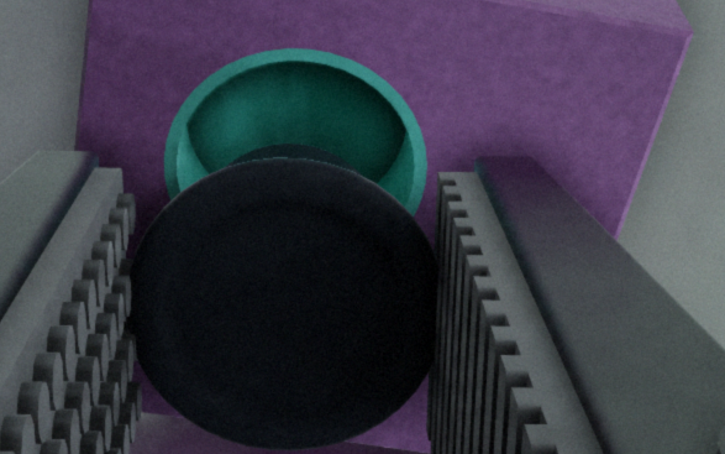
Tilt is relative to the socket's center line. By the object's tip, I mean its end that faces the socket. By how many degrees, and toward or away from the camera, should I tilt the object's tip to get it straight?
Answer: 8 degrees, toward the camera.
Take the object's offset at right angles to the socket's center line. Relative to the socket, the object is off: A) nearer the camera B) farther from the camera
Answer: B
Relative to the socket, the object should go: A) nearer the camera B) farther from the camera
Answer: A
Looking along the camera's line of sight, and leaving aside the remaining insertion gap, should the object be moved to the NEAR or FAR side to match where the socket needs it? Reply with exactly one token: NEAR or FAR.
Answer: NEAR
